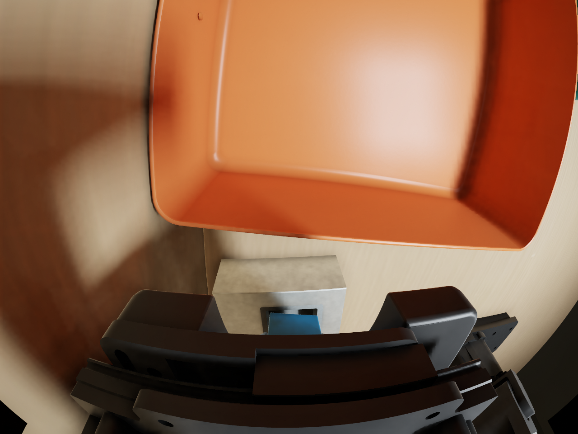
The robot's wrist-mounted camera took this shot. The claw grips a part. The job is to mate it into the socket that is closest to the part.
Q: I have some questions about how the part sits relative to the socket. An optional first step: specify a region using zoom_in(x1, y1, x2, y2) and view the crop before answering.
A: zoom_in(250, 270, 350, 370)
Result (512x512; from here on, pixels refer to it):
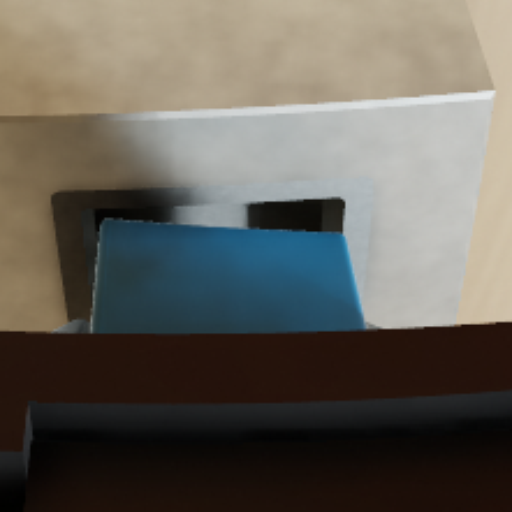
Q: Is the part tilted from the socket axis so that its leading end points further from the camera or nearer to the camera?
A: Further
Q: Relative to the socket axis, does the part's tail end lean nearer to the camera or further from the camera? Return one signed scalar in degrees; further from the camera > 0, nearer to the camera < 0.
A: -17
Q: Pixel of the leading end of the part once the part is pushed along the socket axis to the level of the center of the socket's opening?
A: x=209, y=271
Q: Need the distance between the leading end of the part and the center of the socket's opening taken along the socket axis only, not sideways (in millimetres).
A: 8.3
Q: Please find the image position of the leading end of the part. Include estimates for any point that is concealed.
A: x=212, y=321
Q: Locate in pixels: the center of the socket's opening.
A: x=214, y=285
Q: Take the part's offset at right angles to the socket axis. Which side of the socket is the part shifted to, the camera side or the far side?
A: The camera side, 3.0 mm.
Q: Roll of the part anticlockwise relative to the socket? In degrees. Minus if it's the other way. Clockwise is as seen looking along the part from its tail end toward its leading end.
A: -7
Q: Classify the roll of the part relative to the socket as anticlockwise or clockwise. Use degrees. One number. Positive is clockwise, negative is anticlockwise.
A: +7
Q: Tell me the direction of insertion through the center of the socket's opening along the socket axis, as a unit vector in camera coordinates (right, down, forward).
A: [-0.04, -0.45, 0.89]
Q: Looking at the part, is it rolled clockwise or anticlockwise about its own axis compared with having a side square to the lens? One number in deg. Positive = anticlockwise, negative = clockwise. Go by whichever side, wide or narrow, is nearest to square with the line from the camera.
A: -8
